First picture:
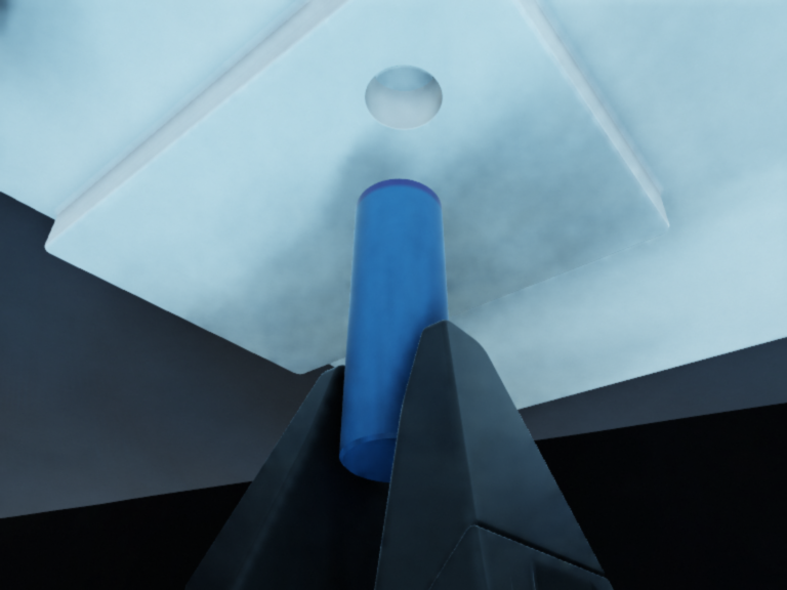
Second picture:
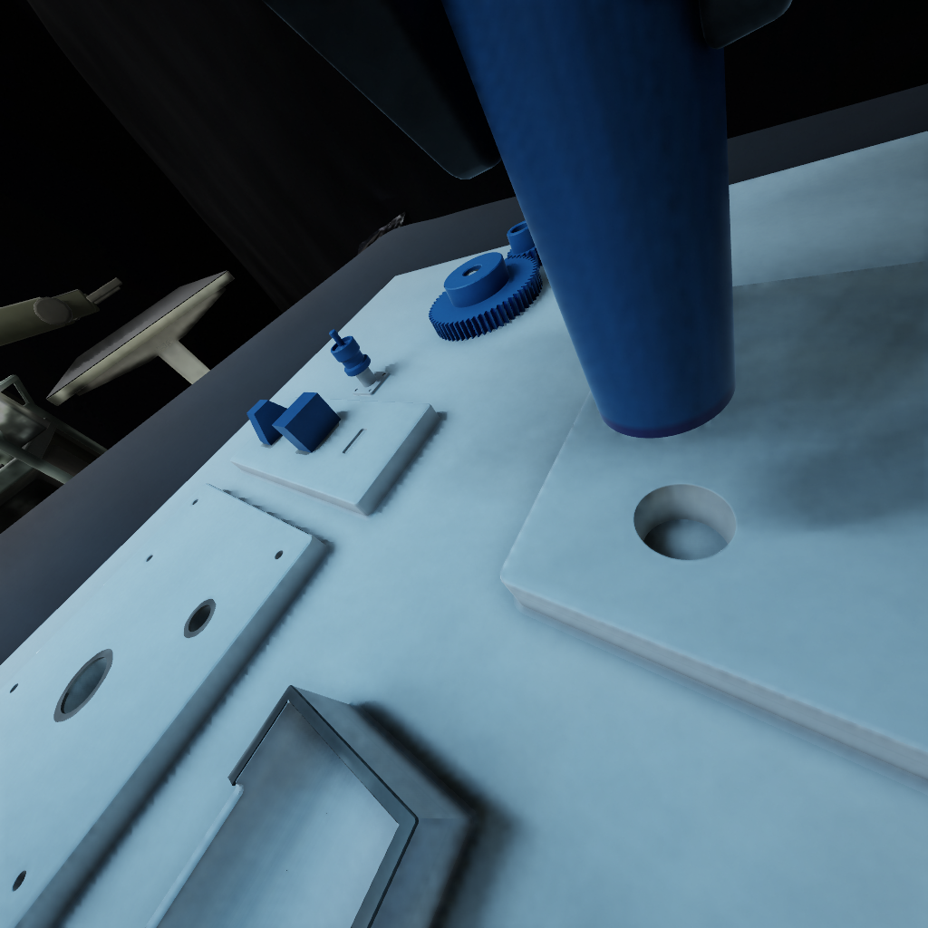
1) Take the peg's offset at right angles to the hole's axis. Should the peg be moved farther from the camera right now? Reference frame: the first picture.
Yes
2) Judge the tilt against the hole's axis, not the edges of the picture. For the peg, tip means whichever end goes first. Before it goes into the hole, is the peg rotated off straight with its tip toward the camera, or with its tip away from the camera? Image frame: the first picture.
It's rotated with its tip away from the camera.
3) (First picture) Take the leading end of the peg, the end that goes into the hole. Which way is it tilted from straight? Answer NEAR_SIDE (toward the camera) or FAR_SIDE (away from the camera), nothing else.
FAR_SIDE
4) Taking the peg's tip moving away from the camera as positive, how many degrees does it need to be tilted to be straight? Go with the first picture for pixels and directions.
-5°
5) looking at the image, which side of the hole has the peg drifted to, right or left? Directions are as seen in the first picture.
left
